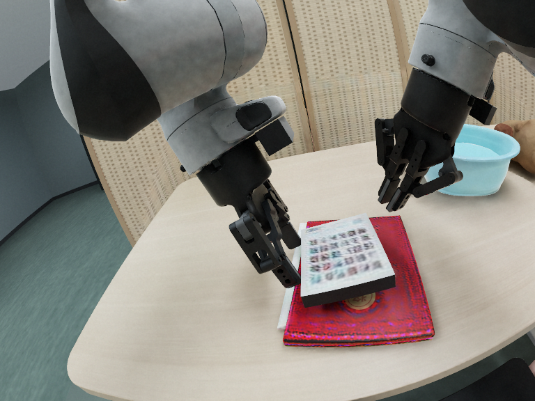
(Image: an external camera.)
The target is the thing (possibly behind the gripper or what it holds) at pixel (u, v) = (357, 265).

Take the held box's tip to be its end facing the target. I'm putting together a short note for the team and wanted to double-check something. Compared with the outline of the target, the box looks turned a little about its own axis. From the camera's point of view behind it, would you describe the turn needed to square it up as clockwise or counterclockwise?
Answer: Clockwise
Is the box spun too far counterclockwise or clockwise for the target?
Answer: Counterclockwise
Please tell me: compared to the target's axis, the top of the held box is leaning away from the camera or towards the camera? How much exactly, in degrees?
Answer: Away, 6°
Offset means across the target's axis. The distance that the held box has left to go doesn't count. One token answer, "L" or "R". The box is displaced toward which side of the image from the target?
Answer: L
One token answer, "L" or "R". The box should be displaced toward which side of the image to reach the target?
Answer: R
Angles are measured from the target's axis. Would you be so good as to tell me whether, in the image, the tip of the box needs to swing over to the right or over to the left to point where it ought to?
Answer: It needs to swing 7° over to the left.
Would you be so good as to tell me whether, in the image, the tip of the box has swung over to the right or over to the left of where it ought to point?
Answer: It has swung 7° over to the right.
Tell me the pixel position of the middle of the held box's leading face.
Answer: (343, 258)
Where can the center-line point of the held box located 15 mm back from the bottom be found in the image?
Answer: (340, 248)
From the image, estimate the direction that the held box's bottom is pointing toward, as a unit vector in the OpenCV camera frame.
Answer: [0.31, 0.90, 0.31]
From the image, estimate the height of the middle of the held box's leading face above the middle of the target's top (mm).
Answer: 15.0 mm
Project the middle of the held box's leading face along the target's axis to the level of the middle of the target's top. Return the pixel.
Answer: (343, 267)
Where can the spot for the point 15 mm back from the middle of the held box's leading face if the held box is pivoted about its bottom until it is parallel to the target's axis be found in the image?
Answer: (342, 249)
